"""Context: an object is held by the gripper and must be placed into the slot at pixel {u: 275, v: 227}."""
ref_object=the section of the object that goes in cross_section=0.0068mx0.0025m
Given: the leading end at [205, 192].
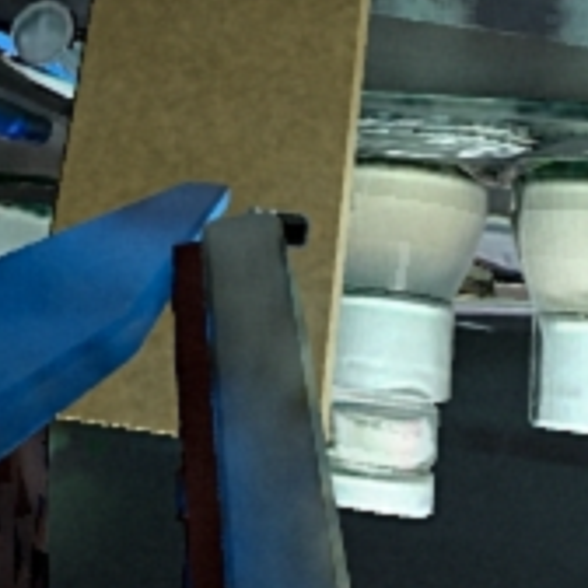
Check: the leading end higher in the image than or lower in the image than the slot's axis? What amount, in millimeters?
higher, 3 mm
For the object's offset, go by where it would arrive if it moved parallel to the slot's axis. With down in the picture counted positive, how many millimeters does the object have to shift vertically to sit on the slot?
3 mm
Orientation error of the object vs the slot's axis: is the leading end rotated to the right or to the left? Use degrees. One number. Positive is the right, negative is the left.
-1
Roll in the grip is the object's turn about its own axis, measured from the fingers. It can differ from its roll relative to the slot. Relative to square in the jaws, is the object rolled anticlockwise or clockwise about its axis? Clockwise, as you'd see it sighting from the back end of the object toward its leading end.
clockwise
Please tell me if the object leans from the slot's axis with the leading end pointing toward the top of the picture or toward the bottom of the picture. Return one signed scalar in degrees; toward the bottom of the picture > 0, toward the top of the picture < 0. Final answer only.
-12
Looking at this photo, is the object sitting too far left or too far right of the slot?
It's sitting too far left.
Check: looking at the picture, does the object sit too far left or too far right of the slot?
Too far left
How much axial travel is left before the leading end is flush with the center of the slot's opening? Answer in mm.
Can't tell exactly from nearly end-on: about 0 to 17 mm. A side view would settle it.
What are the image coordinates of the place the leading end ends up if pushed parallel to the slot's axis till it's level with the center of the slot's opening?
[217, 206]
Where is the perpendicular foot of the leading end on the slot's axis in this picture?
[267, 215]
